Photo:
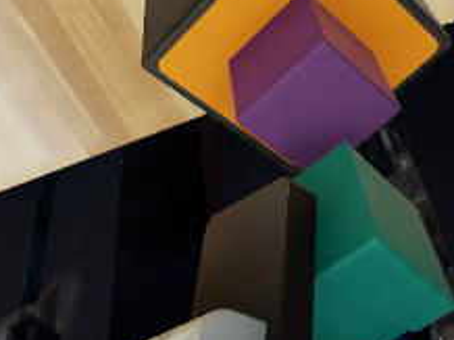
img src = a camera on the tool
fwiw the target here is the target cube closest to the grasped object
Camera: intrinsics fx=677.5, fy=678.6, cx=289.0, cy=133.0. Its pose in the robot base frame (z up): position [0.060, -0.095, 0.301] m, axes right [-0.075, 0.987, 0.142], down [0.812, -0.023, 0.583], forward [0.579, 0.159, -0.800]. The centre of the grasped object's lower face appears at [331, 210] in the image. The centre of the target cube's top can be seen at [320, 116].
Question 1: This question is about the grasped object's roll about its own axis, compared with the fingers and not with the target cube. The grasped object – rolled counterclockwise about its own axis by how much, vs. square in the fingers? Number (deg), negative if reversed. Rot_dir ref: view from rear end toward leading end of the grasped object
-5
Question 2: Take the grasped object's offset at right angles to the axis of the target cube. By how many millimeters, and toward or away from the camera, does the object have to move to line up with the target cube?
10.8 mm toward the camera.
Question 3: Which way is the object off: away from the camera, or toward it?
away
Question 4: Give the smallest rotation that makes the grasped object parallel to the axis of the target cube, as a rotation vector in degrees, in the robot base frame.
[-1, -1, 0]
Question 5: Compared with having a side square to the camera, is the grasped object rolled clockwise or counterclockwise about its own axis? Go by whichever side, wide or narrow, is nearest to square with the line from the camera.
counterclockwise
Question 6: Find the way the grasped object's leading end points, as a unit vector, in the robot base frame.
[-0.02, 0.01, -1.00]
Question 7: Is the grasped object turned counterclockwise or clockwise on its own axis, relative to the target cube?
clockwise
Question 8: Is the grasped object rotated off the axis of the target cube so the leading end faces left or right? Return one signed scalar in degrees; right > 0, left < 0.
+1
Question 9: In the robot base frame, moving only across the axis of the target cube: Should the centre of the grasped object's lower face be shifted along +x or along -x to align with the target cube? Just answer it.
-x
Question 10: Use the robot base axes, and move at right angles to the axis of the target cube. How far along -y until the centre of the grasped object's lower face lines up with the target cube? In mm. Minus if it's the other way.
+0.5
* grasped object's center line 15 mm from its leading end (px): [347, 268]
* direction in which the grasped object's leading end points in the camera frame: [-0.13, -0.60, 0.79]
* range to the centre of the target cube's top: 14.0 cm
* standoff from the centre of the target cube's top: 16.3 mm
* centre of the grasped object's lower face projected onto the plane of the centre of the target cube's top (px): [317, 159]
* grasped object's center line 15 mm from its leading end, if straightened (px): [348, 266]
